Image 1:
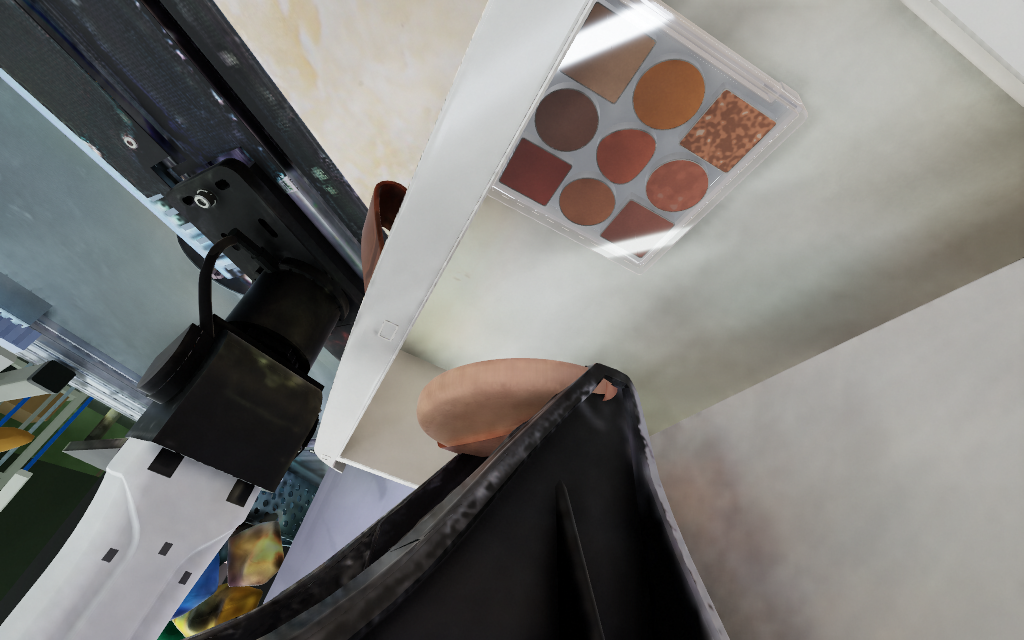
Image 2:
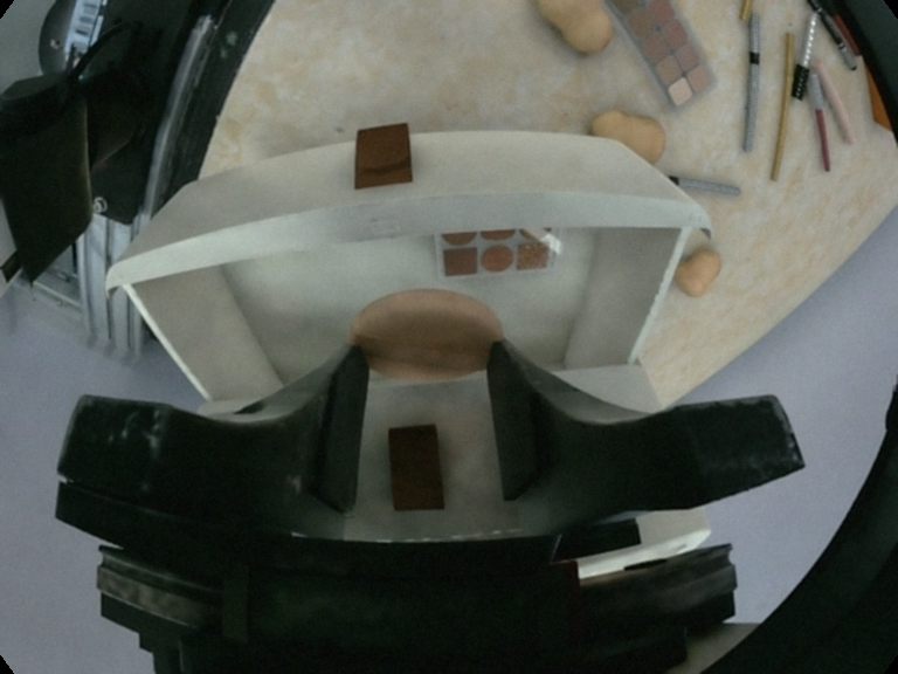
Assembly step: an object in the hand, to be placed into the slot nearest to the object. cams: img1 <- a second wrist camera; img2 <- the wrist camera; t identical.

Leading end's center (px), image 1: [525, 401]
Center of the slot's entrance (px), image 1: [532, 392]
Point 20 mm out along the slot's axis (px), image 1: [520, 452]
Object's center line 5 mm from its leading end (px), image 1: [524, 418]
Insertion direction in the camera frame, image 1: [0.19, -0.74, 0.65]
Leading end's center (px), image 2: [426, 332]
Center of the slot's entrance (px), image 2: [402, 325]
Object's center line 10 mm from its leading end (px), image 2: [427, 355]
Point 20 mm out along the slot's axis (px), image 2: [402, 363]
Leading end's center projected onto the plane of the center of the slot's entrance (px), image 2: [425, 313]
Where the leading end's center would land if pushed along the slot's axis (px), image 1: [531, 371]

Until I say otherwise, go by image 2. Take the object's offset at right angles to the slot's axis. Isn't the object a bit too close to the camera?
Yes

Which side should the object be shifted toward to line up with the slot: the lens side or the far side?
the far side

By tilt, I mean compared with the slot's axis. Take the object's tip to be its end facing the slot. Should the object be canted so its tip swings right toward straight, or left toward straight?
Left

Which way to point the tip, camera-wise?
Away from the camera.

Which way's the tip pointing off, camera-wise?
Toward the camera.
